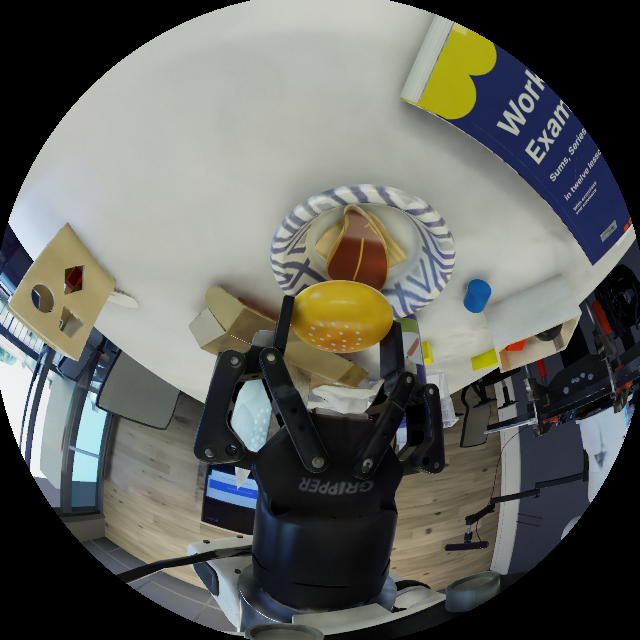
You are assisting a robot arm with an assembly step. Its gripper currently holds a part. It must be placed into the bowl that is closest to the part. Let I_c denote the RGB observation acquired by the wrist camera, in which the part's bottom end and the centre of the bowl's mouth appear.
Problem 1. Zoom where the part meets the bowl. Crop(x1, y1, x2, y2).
crop(180, 100, 500, 420)
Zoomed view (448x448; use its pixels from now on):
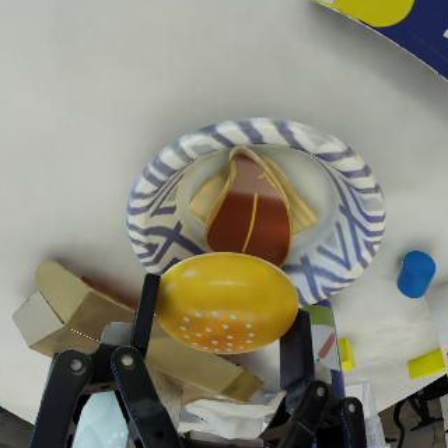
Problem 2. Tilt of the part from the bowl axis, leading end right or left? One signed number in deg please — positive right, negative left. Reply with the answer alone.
-1
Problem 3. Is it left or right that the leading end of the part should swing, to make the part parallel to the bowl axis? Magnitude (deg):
Right, 1°
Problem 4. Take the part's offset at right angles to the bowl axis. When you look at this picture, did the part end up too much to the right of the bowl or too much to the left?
left
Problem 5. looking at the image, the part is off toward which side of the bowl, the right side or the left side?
the left side
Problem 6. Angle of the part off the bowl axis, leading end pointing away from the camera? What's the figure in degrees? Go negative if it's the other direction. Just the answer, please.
+2
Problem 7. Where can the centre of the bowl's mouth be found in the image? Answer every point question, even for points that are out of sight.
x=257, y=246
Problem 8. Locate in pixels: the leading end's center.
x=225, y=300
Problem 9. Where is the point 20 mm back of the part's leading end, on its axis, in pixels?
x=224, y=334
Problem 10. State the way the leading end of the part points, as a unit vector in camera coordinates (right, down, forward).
[0.08, -0.82, 0.57]
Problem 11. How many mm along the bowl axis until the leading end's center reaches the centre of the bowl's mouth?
37.0 mm
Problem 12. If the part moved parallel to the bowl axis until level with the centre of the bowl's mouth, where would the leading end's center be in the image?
x=227, y=246
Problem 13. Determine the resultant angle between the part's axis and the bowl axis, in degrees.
2°
